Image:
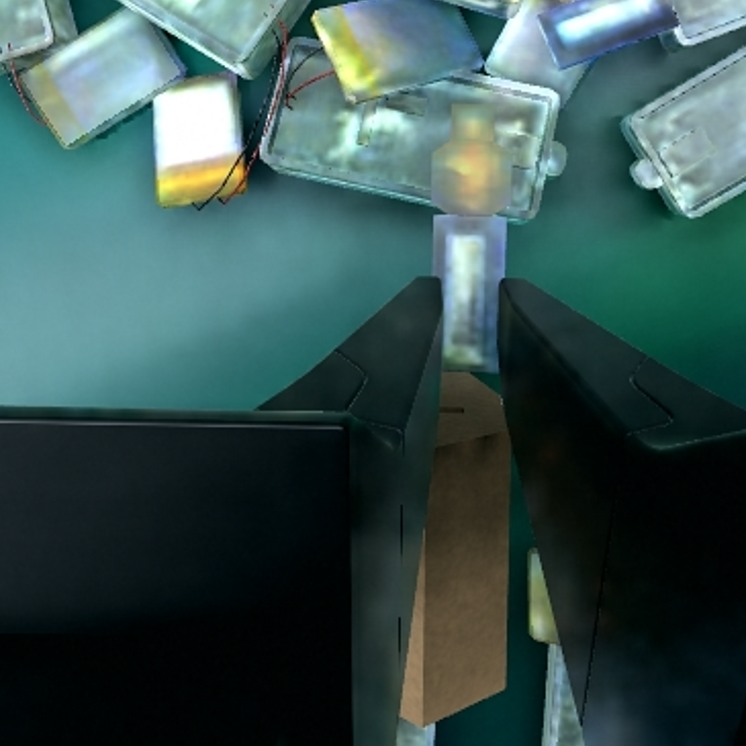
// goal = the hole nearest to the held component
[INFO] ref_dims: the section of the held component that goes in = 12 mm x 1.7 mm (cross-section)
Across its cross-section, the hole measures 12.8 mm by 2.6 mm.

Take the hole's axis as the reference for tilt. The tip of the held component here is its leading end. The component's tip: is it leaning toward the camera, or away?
toward
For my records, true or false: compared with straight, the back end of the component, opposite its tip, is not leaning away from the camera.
False
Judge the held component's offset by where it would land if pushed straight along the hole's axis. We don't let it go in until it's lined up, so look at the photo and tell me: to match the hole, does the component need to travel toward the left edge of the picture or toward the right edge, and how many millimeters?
Toward the left edge, 7 mm
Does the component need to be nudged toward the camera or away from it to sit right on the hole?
Away from it
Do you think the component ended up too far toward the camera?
Yes
